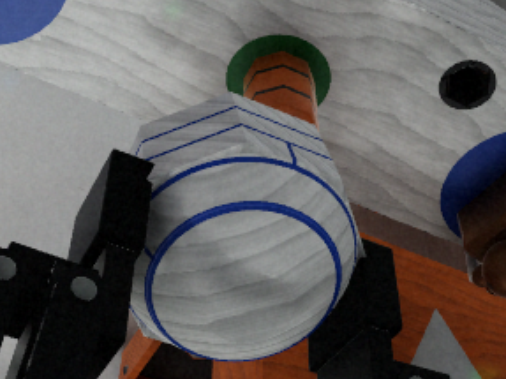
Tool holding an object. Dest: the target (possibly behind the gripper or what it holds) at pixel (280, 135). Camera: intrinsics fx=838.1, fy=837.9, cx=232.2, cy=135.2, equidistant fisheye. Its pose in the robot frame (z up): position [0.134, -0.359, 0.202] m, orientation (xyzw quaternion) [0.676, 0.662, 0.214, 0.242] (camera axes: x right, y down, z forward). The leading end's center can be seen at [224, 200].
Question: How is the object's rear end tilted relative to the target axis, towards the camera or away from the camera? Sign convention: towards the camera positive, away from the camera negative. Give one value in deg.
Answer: +11.6
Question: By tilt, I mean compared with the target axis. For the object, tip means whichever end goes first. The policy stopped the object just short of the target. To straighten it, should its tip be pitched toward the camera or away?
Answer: Its tip should be pitched toward the camera.
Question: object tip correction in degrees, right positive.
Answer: 8.9
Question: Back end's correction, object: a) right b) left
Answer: b
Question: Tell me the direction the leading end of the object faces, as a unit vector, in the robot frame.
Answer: [0.19, -0.16, -0.97]
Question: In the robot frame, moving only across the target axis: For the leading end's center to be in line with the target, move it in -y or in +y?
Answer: +y
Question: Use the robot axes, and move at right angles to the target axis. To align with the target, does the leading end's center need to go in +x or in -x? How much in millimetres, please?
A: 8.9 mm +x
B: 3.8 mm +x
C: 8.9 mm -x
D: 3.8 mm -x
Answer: A
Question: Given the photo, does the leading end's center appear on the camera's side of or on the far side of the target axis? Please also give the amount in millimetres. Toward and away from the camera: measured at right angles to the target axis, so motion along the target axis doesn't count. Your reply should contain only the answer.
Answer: 8.6 mm to the camera's side
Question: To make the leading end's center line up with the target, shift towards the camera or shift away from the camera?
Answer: away
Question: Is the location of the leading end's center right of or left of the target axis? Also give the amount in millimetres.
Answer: 10.4 mm left
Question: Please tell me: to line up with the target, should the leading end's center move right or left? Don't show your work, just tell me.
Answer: right
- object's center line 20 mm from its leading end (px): [239, 265]
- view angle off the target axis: 37.6°
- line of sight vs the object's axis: 31.0°
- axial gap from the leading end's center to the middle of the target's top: 29.9 mm
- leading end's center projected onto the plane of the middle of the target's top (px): [230, 100]
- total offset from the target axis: 13.5 mm
